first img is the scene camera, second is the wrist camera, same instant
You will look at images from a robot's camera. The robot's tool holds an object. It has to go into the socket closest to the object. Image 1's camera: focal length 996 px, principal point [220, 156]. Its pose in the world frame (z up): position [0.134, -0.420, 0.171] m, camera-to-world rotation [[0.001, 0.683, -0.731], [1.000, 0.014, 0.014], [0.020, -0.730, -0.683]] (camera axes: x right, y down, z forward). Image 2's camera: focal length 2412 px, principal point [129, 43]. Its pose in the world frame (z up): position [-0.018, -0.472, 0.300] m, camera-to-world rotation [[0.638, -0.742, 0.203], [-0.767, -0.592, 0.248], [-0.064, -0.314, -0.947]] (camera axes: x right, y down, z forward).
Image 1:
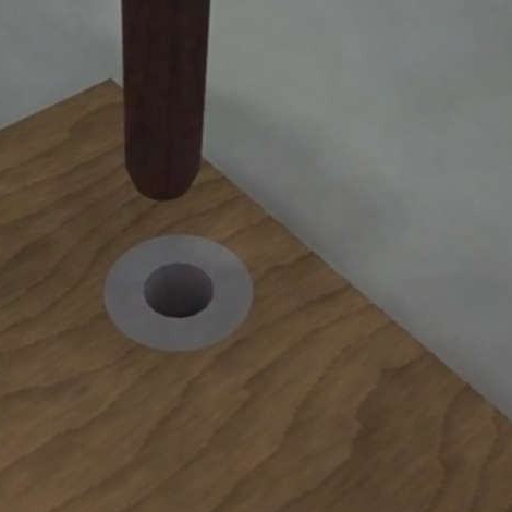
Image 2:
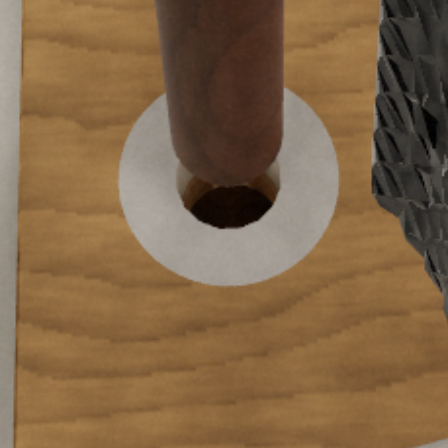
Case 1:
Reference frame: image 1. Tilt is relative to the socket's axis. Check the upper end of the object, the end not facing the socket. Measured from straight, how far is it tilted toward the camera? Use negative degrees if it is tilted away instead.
3°
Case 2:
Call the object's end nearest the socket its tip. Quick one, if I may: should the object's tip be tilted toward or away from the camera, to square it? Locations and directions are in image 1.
Toward
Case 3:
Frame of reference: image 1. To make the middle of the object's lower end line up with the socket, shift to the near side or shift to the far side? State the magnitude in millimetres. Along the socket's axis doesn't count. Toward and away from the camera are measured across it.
near side, 2.0 mm
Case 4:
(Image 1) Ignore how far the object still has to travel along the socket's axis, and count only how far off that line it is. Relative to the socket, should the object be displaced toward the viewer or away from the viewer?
Toward the viewer
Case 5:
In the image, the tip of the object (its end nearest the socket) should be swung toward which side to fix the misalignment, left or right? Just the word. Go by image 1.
right
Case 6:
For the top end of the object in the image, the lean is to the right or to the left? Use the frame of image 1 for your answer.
right
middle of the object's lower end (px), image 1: [162, 179]
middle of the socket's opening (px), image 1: [178, 289]
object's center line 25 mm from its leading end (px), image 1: [165, 48]
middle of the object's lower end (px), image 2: [227, 145]
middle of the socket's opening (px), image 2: [228, 178]
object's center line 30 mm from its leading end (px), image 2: [221, 32]
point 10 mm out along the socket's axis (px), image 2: [225, 153]
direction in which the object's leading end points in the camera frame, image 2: [0.06, 0.37, 0.93]
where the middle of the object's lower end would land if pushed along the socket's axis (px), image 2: [233, 203]
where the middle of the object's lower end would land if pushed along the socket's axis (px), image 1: [165, 280]
